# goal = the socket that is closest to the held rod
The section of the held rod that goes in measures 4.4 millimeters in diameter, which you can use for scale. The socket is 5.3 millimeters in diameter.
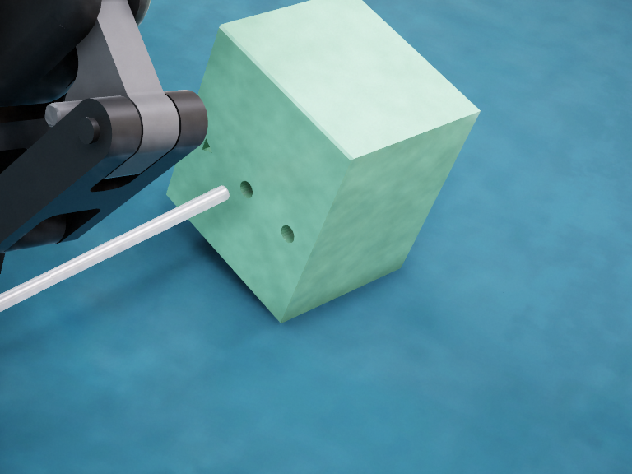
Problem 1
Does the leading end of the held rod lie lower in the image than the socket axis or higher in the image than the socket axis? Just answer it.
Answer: higher
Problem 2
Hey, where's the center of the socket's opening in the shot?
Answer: (246, 189)
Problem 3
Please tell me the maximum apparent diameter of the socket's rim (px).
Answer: 19 px
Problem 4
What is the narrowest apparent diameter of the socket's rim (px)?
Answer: 11 px
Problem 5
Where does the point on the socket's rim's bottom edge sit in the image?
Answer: (249, 198)
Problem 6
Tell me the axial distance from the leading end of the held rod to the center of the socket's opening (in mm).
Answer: 6.8 mm
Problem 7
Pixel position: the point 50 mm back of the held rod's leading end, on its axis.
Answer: (78, 264)
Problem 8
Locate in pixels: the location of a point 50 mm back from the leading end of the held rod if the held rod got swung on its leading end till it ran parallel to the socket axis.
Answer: (79, 245)
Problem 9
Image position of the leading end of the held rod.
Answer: (225, 191)
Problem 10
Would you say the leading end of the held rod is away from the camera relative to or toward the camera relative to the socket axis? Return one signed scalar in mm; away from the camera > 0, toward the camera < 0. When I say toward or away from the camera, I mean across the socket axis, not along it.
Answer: 0.4
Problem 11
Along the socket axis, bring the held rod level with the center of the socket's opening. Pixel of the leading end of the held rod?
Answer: (243, 185)
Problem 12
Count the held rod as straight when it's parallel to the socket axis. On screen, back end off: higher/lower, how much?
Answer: Lower, 5°
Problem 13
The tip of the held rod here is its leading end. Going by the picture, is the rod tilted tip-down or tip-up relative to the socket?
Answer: tip-up
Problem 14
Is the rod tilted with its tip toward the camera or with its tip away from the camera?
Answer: It's tilted 6° with its tip toward the camera.
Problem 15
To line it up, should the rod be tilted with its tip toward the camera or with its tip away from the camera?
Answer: Tilt it 6° with its tip away from the camera.
